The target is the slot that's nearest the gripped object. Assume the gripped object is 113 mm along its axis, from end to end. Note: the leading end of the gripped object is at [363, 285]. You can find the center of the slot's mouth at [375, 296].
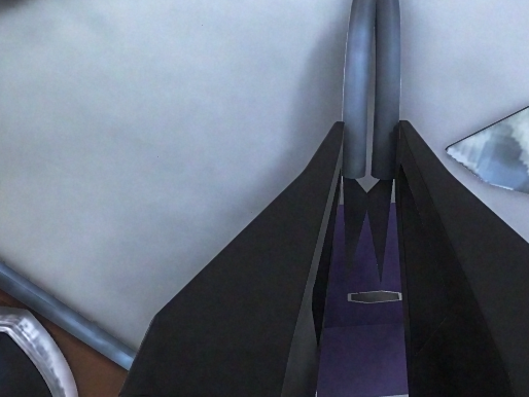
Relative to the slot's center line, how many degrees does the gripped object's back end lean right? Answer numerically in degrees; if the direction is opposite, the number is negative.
-1
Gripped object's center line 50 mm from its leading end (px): [369, 153]
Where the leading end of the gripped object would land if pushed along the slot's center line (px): [363, 290]

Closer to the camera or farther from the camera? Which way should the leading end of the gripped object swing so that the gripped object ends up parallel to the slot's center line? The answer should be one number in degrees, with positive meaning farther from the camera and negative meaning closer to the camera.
16

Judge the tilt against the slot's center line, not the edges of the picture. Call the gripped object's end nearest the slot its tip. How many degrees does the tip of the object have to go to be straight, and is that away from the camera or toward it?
16°, away from the camera
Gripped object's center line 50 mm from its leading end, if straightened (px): [370, 170]

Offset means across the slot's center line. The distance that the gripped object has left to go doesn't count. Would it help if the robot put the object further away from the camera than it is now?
No

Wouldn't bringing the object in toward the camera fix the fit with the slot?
Yes
